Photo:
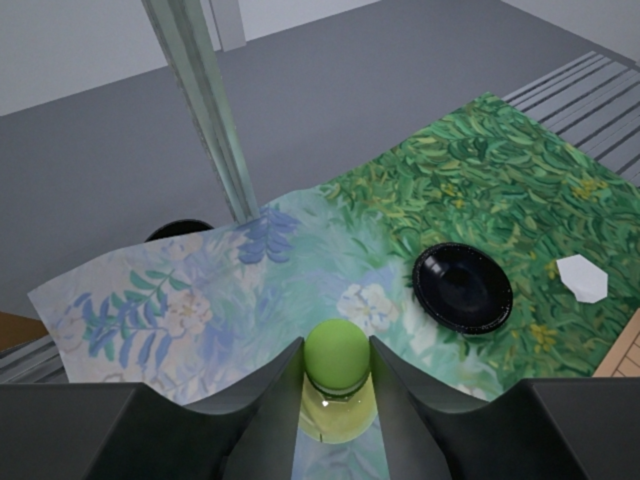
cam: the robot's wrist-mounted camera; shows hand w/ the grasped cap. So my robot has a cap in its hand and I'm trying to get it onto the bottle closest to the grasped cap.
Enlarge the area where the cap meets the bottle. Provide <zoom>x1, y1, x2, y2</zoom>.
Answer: <zoom>250, 320, 380, 450</zoom>
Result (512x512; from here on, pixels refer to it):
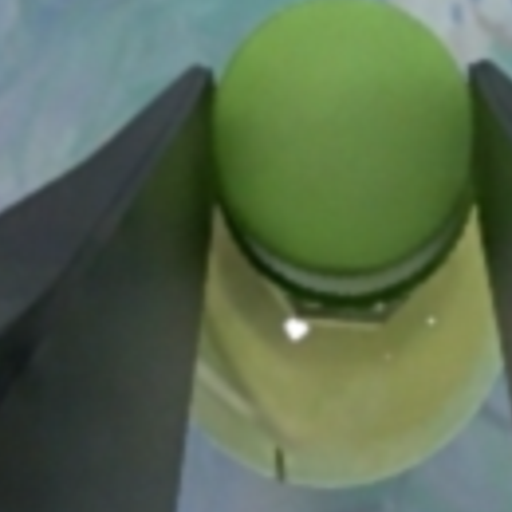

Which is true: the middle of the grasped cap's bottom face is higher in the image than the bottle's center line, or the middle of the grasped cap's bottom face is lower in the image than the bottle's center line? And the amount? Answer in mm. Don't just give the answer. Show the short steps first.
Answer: Leading end at [344, 158], bottle at [346, 209]
Gap along the axis ≈ 8.2 mm
Pushed straight on, it lands at [340, 168]
Its miss has a component of 41.6 px up in the image
Scale that way ≈ 8.42 px/mm
Offset = 41.6 / 8.42 = 4.9 mm
So: higher, 4.9 mm

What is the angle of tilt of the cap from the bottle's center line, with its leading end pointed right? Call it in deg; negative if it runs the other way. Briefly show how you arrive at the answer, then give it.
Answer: Leading end at [344, 158]
10 mm back along its center line: [343, 142]
If it were straight, that would be at [350, 144]
The difference has a component of 6.6 px left
At about 8.6 px/mm, that's 6.6 / 8.6 = 0.8 mm
Its top leans asin(0.8 / 10) = 5° that way, so its leading end points right
So: 5

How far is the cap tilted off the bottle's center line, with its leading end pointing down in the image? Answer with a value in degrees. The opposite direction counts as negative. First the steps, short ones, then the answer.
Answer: Leading end at [344, 158]
10 mm back along its center line: [343, 142]
If it were straight, that would be at [350, 144]
The difference has a component of 1.4 px up in the image
At about 9.15 px/mm, that's 1.4 / 9.15 = 0.2 mm
Its top leans asin(0.2 / 10) = 1° that way, so its leading end points down in the image
So: 1

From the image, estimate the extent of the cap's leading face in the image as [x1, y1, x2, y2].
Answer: [213, 23, 478, 310]

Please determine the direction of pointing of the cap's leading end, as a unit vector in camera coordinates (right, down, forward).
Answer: [0.07, 0.53, 0.85]

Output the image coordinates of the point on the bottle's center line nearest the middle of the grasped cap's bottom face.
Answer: [350, 201]
